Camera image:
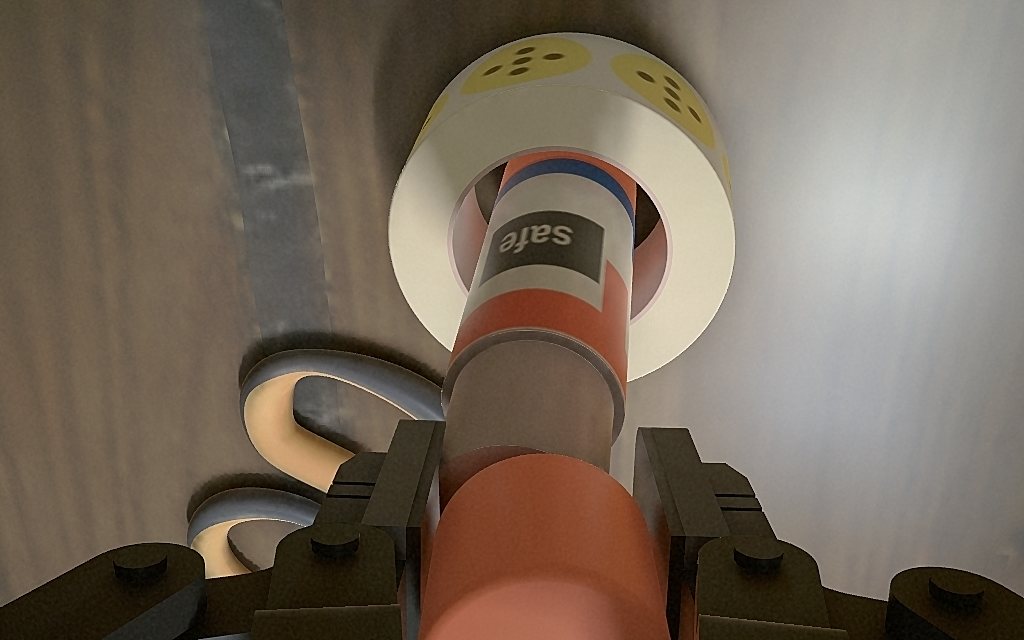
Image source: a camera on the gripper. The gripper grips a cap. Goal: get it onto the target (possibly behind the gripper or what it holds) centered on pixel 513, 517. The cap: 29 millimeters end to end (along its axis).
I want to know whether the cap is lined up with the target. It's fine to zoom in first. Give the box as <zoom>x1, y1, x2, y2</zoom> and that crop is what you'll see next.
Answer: <zoom>250, 160, 730, 640</zoom>
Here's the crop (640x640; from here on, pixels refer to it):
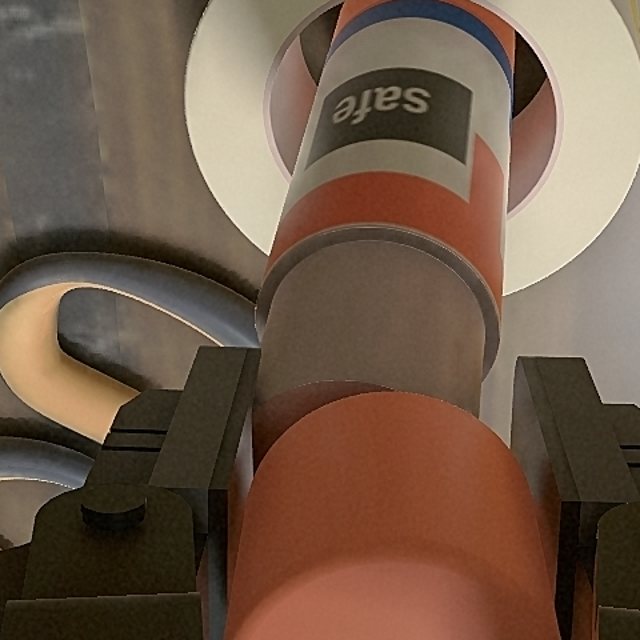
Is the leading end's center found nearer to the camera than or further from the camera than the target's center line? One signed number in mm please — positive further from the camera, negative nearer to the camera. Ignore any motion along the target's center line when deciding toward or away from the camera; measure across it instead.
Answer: -0.5
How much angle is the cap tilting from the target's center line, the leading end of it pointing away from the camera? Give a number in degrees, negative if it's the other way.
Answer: 17
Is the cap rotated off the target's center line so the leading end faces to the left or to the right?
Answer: left
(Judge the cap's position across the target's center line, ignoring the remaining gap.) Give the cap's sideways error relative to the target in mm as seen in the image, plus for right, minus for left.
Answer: +4.2 mm
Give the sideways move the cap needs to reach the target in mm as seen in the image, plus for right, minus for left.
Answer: -4.2 mm
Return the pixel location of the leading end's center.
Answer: (389,525)
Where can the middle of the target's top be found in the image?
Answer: (351,477)
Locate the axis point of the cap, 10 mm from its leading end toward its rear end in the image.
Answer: (390,580)
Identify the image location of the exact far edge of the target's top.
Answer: (339,565)
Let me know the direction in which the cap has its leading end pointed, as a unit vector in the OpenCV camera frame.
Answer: [0.02, -0.27, 0.96]
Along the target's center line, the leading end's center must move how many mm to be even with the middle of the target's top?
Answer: 6.2 mm
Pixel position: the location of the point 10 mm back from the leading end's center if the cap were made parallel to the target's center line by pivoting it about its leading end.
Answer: (378,606)
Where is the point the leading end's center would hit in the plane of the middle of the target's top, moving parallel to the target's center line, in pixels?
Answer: (395,480)
